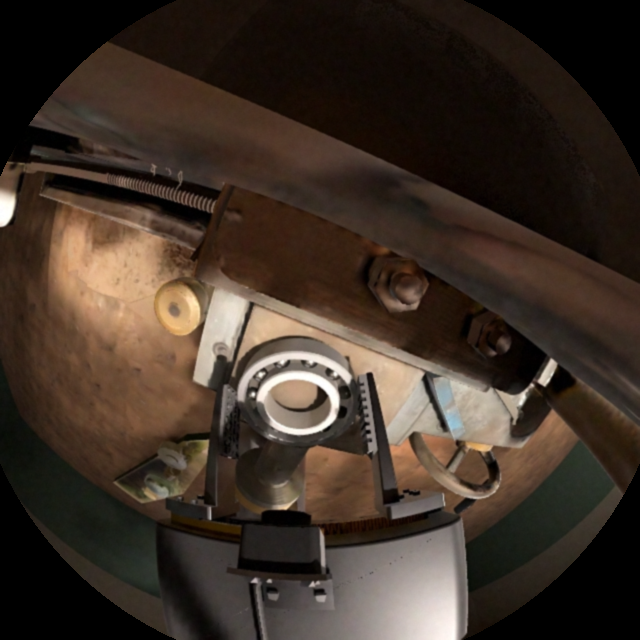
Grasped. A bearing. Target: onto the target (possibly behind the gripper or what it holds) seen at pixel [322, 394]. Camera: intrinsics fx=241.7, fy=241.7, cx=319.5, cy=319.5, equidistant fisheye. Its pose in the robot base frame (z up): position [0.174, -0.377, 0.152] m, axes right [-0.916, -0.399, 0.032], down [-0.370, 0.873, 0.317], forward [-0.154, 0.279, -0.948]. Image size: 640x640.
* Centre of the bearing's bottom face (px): [299, 389]
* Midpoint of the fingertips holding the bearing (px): [295, 388]
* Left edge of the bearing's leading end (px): [243, 387]
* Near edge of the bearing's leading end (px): [297, 337]
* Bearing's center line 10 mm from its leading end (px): [298, 399]
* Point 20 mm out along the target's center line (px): [323, 414]
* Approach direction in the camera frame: [-0.03, -0.32, 0.95]
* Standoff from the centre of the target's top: 4.7 mm
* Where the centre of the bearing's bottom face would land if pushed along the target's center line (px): [299, 385]
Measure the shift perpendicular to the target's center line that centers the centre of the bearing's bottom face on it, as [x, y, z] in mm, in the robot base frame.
[-16.1, 0.9, 0.0]
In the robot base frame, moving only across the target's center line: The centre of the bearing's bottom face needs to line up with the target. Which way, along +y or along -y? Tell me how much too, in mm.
0.9 mm +y
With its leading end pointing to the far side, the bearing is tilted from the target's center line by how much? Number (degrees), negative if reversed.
-1
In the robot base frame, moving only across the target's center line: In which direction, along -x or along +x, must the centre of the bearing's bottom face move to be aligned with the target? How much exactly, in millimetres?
16.1 mm -x
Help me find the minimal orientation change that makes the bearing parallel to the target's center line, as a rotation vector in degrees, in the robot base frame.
[1, 0, 0]
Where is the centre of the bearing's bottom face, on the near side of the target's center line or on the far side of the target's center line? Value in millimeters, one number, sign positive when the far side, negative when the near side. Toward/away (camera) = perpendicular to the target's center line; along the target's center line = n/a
-7.0
